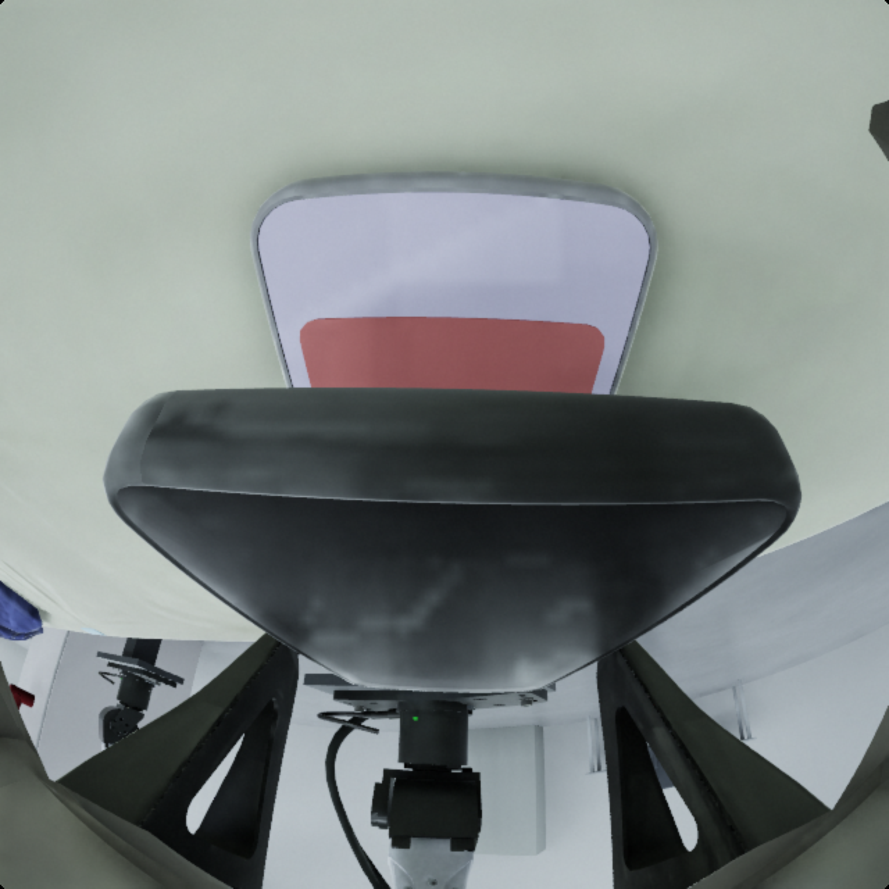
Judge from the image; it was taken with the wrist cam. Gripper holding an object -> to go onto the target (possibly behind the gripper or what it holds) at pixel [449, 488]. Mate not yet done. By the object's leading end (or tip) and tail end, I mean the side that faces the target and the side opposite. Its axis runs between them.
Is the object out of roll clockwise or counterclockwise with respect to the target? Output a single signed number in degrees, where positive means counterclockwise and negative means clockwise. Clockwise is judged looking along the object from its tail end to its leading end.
0.3
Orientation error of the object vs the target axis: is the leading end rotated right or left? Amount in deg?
0.2 degrees right
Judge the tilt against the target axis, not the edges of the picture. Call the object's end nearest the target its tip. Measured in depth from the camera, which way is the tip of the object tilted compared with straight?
Toward the camera
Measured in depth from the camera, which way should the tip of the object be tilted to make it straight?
Away from the camera
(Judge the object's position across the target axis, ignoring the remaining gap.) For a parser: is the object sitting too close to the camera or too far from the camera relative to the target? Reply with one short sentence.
It is too far from the camera.
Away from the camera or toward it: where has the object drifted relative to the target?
Away from it
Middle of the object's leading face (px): (448, 621)
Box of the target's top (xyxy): [235, 197, 673, 599]
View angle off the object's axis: 75.7 degrees
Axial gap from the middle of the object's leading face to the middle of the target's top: 37.9 mm
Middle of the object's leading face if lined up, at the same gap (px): (445, 616)
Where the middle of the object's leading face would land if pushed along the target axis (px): (451, 495)
